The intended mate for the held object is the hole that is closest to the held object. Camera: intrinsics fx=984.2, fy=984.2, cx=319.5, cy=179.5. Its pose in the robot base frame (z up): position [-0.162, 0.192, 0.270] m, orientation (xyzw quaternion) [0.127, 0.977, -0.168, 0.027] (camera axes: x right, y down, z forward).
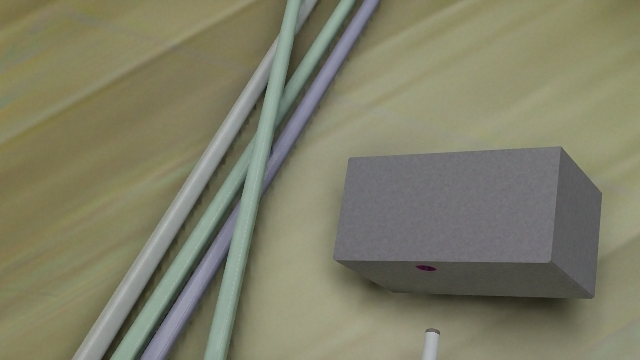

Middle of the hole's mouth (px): (426, 268)
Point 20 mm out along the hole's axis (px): (416, 338)
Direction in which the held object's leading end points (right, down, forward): [0.17, -0.86, 0.47]
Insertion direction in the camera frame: [0.16, -0.94, 0.31]
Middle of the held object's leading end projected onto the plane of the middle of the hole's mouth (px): (440, 270)
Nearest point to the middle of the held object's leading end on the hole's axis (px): (418, 328)
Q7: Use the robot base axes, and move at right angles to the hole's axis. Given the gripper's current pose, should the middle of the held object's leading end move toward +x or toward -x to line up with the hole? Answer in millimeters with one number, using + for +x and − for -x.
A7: 3.7
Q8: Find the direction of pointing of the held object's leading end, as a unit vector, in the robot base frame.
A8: [-0.38, -0.90, -0.18]
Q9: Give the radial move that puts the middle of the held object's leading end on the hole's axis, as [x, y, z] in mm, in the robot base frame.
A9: [3.7, -1.6, 0.0]
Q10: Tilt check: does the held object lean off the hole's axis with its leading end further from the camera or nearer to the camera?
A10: Further
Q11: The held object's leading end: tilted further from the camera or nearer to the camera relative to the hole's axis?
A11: Further
